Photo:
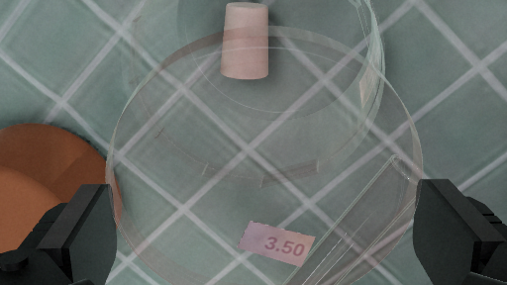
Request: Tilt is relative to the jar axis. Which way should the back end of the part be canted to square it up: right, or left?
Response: It should be canted left.
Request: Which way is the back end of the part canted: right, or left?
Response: It's canted right.
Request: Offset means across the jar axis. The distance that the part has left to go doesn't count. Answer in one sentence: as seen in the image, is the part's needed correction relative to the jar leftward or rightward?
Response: Its needed correction is leftward.
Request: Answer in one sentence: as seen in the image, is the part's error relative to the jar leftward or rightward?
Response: Its error is rightward.
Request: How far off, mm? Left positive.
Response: -12.6 mm
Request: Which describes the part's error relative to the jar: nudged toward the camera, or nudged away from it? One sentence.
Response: It's nudged away from the camera.
